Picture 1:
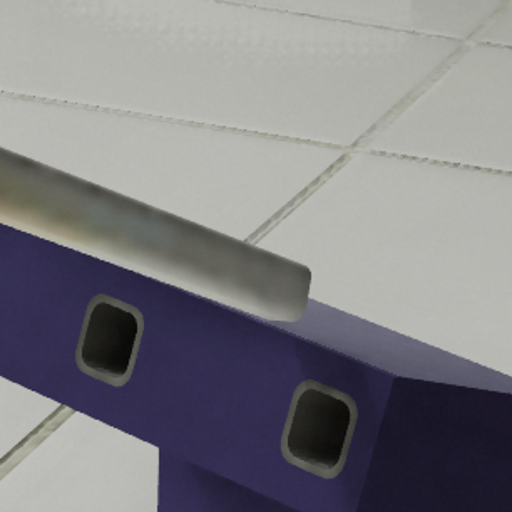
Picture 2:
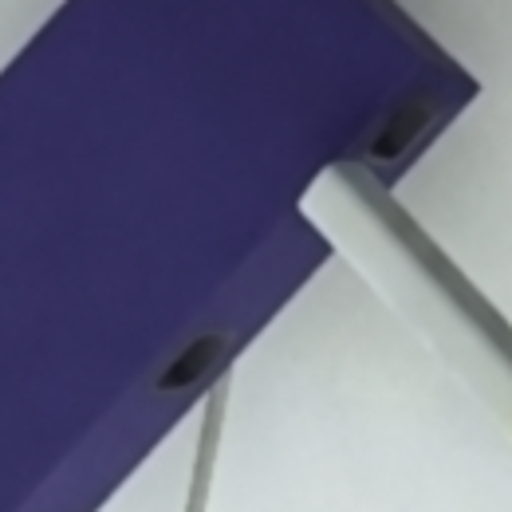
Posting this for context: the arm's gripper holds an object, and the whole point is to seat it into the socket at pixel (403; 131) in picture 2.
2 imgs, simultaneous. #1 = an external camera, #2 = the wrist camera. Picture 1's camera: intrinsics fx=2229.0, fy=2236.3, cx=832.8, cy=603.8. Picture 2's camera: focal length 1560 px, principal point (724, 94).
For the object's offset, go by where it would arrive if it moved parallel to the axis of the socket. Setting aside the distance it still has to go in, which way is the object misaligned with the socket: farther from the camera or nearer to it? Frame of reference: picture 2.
Nearer

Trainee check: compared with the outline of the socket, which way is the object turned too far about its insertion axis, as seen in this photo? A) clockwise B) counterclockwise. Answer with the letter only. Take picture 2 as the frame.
B

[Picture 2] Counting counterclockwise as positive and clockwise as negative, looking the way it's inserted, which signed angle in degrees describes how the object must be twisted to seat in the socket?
-13°

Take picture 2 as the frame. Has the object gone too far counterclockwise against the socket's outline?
Yes

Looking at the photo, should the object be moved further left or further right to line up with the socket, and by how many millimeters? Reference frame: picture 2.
Further right, 6.9 mm

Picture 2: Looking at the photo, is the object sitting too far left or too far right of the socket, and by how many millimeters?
Too far left, 6.9 mm

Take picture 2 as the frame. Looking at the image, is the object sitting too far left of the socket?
Yes

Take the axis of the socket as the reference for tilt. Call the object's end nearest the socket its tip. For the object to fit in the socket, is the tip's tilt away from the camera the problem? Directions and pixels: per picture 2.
Yes
